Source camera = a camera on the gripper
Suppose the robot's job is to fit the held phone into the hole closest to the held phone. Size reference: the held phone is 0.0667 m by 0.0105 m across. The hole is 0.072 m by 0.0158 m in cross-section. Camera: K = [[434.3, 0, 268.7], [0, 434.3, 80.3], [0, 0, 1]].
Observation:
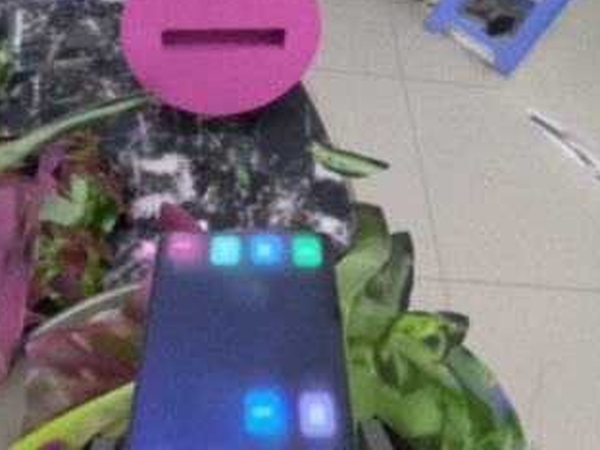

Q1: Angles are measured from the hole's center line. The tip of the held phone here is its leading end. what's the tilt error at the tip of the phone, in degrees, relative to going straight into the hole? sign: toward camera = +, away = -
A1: +8°
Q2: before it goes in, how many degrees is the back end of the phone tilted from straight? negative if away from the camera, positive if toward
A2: -8°
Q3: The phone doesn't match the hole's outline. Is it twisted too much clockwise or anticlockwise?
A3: anticlockwise
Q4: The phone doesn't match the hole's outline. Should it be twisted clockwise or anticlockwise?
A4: clockwise
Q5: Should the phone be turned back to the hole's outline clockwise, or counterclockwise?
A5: clockwise
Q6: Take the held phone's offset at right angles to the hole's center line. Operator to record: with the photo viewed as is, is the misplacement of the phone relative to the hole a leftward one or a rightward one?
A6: Leftward
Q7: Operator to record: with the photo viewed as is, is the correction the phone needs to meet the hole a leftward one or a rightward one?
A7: Rightward
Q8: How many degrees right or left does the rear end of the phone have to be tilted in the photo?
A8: 10° right.
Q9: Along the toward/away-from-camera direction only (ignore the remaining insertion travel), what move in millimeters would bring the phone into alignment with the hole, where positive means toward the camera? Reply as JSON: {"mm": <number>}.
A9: {"mm": 16.4}
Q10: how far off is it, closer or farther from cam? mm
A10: farther, 16.4 mm
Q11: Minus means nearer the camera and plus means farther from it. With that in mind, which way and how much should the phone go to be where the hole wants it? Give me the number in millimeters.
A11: -16.4 mm
